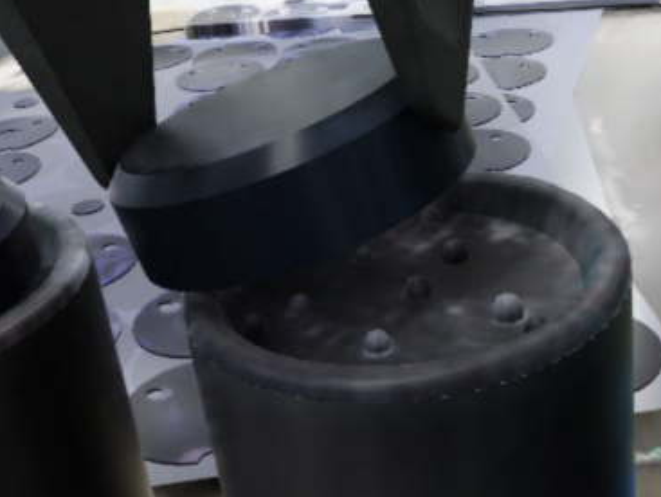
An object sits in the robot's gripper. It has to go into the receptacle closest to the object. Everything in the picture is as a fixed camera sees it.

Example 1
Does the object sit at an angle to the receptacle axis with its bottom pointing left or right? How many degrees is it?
13° right
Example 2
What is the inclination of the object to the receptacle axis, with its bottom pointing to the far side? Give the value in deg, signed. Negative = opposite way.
-5
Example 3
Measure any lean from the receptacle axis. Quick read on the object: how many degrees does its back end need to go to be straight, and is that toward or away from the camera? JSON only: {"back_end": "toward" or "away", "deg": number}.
{"back_end": "toward", "deg": 5}
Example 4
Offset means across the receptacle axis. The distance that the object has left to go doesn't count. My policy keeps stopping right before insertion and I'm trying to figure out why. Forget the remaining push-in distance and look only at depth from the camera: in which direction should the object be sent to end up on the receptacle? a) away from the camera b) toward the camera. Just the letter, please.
b
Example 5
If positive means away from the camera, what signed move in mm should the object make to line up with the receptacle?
-8.3 mm
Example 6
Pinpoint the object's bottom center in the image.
(308, 198)
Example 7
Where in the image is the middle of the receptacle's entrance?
(400, 256)
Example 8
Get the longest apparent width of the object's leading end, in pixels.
356
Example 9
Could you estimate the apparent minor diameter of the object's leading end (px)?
109
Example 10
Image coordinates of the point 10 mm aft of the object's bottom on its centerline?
(285, 144)
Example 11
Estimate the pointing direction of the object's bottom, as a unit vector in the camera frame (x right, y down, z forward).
[0.36, 0.87, 0.33]
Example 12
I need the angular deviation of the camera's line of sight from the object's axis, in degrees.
72
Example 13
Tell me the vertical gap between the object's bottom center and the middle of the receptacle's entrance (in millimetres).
8.7
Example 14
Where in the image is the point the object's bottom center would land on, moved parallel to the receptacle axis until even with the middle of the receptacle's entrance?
(315, 245)
